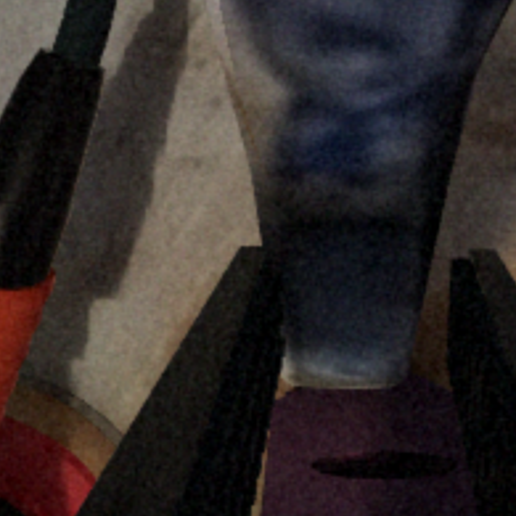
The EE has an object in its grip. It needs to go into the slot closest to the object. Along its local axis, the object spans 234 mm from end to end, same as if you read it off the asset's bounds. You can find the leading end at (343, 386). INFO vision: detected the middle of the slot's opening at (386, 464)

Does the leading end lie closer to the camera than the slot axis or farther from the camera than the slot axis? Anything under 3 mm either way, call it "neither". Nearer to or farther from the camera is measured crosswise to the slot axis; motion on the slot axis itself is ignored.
farther
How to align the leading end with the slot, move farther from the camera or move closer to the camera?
closer
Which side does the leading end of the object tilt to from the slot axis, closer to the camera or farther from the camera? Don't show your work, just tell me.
farther
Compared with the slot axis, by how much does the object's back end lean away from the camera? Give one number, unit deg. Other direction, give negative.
-20
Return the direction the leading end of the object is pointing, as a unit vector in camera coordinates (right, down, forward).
[-0.04, 0.64, 0.77]
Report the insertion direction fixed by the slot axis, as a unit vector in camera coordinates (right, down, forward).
[-0.07, 0.86, 0.51]
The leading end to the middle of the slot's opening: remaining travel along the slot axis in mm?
9.0 mm
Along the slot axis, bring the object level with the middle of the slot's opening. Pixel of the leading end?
(340, 411)
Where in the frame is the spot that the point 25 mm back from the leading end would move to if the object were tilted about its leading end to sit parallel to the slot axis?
(351, 305)
